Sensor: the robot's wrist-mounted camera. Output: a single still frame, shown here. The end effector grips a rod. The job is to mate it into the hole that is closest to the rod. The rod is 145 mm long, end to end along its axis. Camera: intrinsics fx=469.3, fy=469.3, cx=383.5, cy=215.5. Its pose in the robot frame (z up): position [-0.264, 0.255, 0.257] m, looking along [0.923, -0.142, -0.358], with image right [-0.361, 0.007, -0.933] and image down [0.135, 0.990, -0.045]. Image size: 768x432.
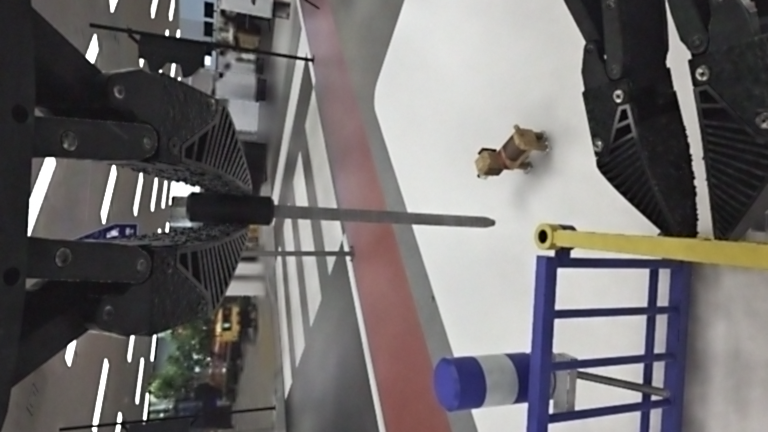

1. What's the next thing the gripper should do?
Tilt the rod's back end 3° toward the viewer, pivoting on its leading end. Shift the rod 6.0 mm toward the bottom of the picture and 4.8 mm toward the viewer. Then push it straight in.
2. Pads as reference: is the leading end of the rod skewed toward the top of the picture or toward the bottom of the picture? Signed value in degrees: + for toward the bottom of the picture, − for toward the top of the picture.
0
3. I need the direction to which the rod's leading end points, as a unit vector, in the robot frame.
[-0.05, 0.01, -1.00]
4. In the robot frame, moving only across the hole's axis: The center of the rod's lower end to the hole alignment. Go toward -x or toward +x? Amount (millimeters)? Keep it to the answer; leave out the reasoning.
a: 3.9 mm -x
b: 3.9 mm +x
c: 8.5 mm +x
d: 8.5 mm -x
a
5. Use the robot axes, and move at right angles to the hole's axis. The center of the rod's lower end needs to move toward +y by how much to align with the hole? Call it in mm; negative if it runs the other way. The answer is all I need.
6.6
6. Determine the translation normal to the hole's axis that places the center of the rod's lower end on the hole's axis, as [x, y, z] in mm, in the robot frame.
[-3.9, 6.6, 0.0]
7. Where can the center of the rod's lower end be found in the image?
(493, 222)
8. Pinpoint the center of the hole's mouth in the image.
(542, 236)
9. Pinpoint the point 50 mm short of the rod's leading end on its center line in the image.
(401, 218)
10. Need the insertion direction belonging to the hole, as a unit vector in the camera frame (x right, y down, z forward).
[0.93, 0.04, 0.36]
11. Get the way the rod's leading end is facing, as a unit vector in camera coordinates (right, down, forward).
[0.95, 0.05, 0.31]
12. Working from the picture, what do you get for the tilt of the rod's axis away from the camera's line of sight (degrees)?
59°
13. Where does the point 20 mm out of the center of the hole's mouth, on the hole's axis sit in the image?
(510, 235)
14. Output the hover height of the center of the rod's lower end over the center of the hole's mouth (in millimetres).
26.9 mm
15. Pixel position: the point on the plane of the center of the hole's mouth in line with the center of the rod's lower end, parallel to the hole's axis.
(537, 224)
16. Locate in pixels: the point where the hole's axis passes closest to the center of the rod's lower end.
(499, 235)
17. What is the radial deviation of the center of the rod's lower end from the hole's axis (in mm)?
7.7 mm
